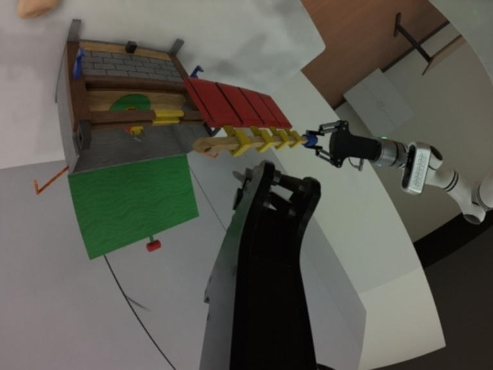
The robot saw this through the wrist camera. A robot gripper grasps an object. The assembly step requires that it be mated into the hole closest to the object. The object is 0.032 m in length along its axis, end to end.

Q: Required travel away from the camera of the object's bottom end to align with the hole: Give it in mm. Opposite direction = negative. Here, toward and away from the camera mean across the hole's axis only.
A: 1.2

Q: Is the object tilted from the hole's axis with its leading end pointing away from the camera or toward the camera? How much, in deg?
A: Hard to tell from this view: probably between 10 degrees toward and 31 degrees away. I'd look again from closer, or from another side.
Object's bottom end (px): [232, 171]
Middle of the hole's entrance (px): [207, 149]
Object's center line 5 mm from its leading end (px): [237, 175]
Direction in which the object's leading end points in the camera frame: [-0.72, -0.54, 0.43]
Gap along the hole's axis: 26.8 mm
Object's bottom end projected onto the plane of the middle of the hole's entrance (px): [216, 143]
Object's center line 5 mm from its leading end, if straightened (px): [236, 177]
